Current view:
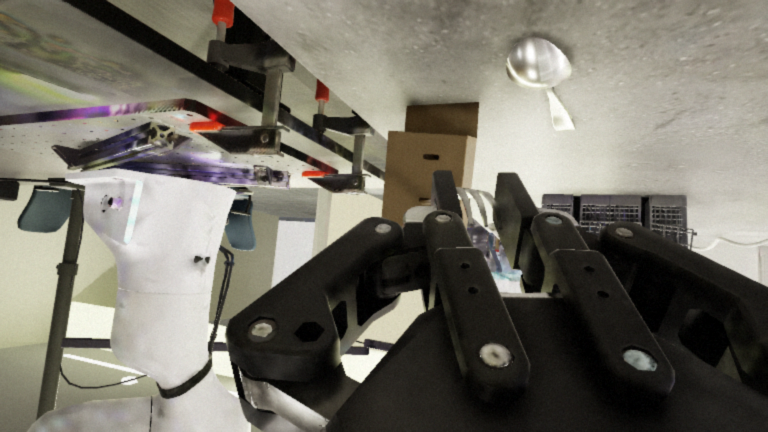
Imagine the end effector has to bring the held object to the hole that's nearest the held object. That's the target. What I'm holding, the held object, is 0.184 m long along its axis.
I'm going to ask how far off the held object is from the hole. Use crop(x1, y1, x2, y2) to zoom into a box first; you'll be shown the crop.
crop(390, 150, 490, 250)
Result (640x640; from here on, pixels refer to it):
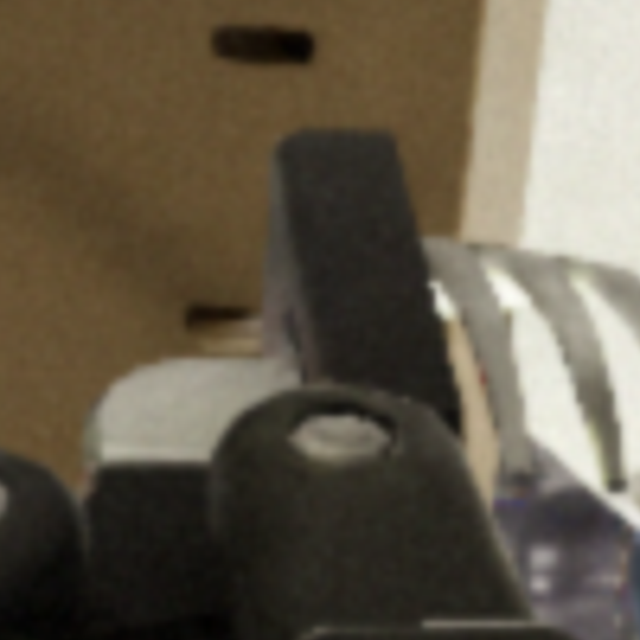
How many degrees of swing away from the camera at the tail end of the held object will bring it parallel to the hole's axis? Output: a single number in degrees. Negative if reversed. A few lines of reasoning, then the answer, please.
Leading end at (225, 345)
50 mm back along its center line: (278, 328)
If it were straight, that would be at (92, 388)
The difference has a component of 182.5 px toward the camera
At about 8.92 px/mm, that's 182.5 / 8.92 = 20.5 mm
Its tail end leans asin(20.5 / 50) = 24° that way, so its leading end points away from the camera
Answer: 24
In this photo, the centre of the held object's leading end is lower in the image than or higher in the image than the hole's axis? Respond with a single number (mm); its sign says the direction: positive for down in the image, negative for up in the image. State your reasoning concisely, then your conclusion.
Leading end at (225, 345), hole at (235, 327)
Gap along the axis ≈ 1.1 mm
Pushed straight in, it lands at (228, 344)
Its miss has a component of 14.6 px down in the image
Scale that way ≈ 8.02 px/mm
Offset = 14.6 / 8.02 = 1.8 mm
Answer: 1.8
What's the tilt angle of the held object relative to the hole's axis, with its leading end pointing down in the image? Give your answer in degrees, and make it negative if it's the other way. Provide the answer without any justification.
0
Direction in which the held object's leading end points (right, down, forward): [-0.02, 0.01, 1.00]
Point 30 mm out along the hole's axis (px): (161, 349)
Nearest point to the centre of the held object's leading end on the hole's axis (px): (233, 327)
